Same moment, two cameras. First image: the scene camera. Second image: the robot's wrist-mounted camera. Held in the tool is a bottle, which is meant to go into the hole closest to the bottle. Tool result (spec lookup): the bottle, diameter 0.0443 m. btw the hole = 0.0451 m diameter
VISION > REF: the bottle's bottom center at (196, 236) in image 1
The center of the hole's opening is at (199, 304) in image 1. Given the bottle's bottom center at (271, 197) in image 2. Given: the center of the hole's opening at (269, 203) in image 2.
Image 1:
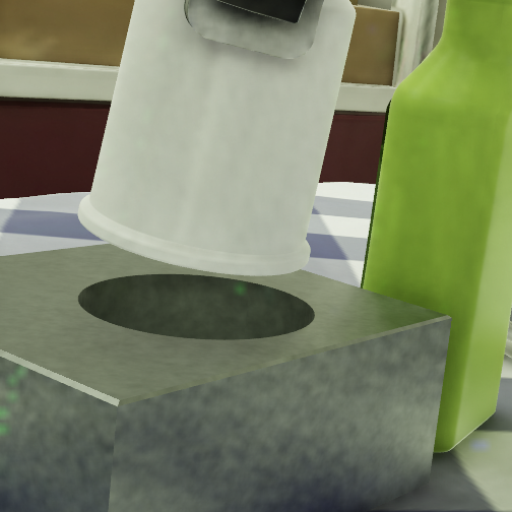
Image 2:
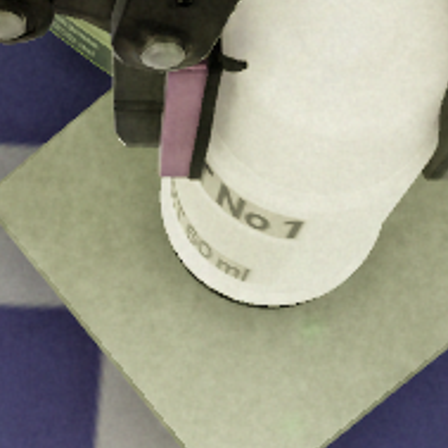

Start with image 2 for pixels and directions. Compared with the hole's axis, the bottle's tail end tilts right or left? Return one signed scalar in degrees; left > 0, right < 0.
-3

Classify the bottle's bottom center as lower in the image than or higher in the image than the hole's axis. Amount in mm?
Lower, 1.9 mm

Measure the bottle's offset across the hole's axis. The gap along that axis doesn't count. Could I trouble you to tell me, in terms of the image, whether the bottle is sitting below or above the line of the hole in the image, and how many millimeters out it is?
Below, 1.9 mm

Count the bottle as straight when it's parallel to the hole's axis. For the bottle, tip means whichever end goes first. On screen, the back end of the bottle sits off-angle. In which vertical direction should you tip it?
Down

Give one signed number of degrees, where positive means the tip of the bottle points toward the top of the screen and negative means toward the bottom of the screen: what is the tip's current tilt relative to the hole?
-6
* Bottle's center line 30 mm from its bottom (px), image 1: (229, 88)
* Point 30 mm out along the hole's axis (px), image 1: (214, 154)
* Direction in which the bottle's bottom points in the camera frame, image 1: [-0.27, 0.95, 0.19]
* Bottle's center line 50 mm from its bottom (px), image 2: (319, 87)
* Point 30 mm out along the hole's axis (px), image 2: (283, 167)
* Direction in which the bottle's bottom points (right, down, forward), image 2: [0.03, 0.15, 0.99]
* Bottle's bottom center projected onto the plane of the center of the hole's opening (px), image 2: (265, 211)
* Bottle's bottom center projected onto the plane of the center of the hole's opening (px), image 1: (189, 302)

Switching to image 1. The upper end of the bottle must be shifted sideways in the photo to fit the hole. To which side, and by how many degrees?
Left, 7°

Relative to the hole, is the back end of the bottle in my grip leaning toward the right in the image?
Yes
